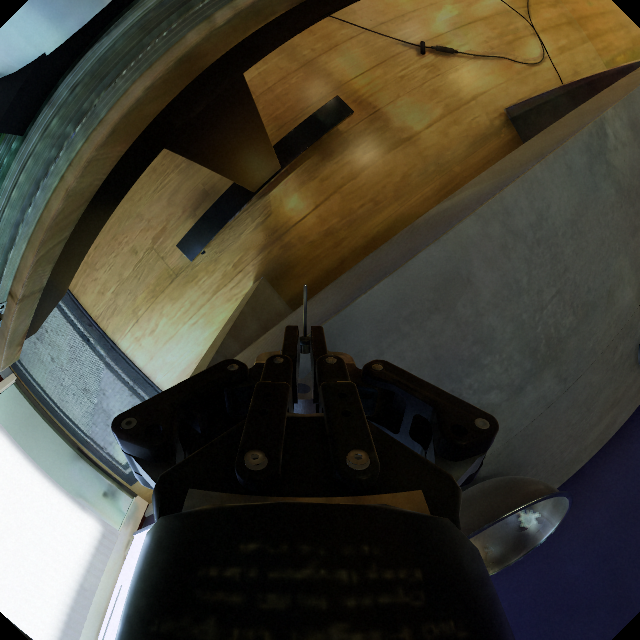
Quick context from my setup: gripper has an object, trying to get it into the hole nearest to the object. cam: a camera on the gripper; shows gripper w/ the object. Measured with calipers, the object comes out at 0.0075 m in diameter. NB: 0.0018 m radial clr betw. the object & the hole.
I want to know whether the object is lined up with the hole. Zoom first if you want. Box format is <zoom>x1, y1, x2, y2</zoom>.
<zoom>220, 290, 350, 420</zoom>
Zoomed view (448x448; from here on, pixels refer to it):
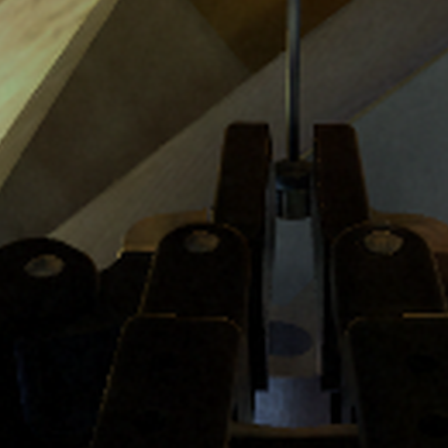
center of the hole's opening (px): (280, 338)
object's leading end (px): (292, 211)
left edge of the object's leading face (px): (269, 211)
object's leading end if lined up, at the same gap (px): (296, 220)
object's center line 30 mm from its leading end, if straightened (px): (316, 34)

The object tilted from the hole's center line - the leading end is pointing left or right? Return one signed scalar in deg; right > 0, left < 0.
+6.5
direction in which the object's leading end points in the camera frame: [-0.03, 0.94, 0.35]
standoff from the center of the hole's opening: 22.5 mm
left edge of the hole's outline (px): (247, 334)
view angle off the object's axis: 63.6°
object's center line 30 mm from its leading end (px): (293, 34)

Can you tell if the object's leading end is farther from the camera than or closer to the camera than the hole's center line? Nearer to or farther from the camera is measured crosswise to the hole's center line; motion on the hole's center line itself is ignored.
farther

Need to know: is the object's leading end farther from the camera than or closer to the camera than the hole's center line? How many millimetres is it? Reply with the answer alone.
farther, 3.1 mm
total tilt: 6.7°
